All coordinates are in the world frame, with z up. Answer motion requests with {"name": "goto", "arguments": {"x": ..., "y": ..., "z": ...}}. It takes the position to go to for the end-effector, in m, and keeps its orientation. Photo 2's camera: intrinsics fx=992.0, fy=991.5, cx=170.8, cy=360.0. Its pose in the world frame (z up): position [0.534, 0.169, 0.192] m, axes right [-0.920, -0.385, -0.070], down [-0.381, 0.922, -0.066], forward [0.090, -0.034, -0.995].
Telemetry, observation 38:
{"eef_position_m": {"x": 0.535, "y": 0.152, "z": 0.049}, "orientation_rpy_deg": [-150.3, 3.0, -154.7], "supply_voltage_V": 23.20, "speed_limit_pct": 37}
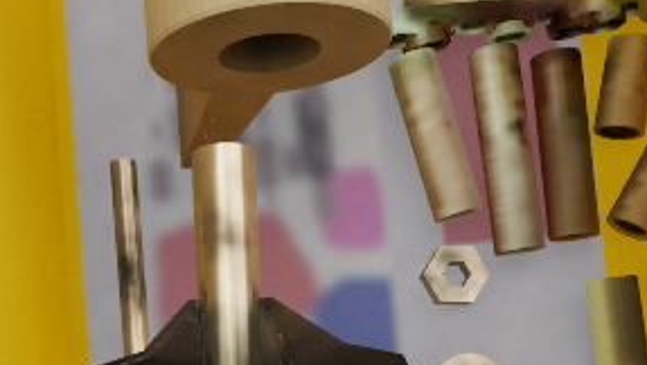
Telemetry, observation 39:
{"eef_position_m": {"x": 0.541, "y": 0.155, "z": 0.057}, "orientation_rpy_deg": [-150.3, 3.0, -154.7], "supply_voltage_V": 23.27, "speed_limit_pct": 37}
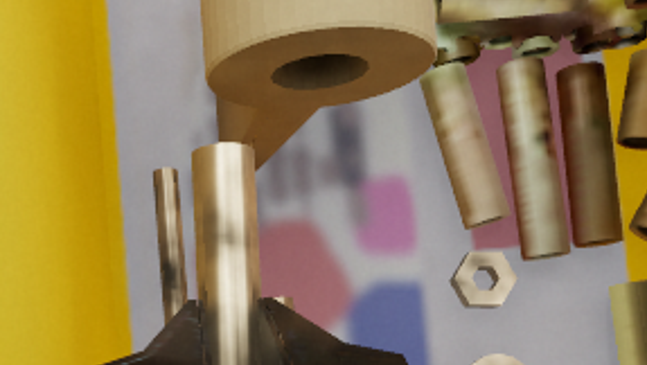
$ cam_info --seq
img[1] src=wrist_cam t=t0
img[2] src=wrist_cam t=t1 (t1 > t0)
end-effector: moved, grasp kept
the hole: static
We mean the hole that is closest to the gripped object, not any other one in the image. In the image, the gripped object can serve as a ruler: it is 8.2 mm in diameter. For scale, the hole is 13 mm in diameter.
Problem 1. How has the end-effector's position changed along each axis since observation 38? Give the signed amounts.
{"x": 0.006, "y": 0.003, "z": 0.008}
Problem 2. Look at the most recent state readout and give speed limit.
37%
